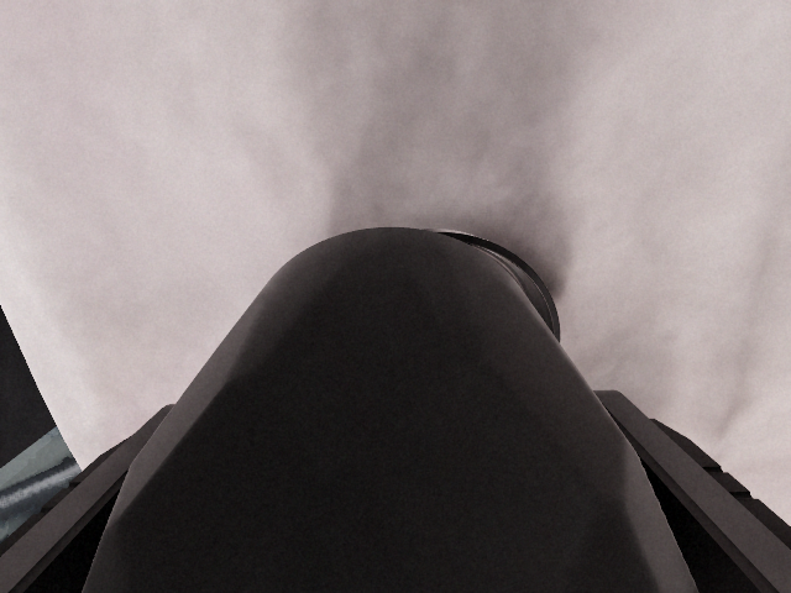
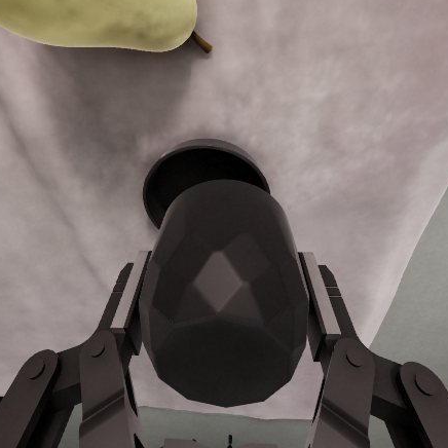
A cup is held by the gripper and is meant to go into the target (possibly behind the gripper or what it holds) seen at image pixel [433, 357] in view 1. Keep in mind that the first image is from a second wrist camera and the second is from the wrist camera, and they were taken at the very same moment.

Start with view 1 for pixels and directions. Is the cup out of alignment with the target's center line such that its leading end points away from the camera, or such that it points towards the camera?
Towards

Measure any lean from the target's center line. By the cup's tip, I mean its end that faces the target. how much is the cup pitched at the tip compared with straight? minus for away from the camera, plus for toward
+5.6°

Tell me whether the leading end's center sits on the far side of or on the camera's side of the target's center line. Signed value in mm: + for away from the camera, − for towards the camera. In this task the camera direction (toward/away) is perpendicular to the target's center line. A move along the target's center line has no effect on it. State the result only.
-10.4

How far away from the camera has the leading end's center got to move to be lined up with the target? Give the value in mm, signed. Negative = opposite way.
10.4
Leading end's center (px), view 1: (392, 367)
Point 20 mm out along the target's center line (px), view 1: (440, 398)
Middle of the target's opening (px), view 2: (206, 203)
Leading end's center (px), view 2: (225, 236)
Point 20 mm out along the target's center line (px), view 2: (202, 225)
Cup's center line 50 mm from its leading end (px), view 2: (223, 317)
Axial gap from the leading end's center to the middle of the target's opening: 18.6 mm
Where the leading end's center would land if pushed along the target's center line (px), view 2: (225, 215)
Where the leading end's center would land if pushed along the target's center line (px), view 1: (393, 333)

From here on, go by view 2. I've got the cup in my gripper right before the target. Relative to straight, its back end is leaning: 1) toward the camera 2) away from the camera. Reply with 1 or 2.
1

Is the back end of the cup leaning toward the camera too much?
Yes
